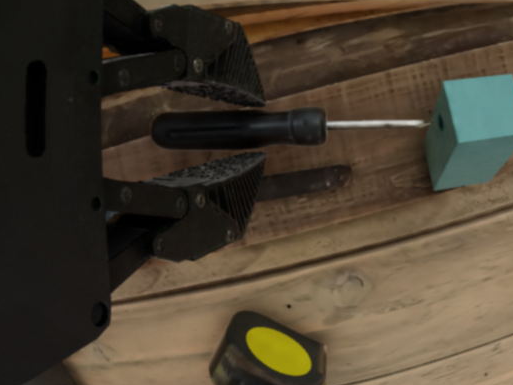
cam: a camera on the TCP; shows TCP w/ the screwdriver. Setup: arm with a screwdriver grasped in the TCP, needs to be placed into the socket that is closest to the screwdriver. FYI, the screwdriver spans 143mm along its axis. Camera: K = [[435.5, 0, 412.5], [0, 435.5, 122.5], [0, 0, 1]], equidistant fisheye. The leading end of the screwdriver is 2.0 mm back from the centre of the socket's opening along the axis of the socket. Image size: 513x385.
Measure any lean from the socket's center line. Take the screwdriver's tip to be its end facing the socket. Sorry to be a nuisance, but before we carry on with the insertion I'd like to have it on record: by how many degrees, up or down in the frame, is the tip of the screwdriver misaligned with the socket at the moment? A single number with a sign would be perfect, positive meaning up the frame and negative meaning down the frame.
-6°
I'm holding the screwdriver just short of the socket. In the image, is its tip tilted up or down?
Down
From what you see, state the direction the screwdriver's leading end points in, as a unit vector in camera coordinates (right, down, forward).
[0.99, -0.02, 0.16]
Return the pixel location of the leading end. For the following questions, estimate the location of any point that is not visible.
[434, 123]
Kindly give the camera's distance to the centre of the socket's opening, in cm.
20.9 cm
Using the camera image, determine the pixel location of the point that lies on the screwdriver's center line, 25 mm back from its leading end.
[383, 124]
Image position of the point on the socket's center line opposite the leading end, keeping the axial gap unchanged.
[436, 123]
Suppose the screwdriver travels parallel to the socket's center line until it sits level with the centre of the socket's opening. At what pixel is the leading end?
[438, 122]
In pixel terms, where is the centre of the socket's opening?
[440, 123]
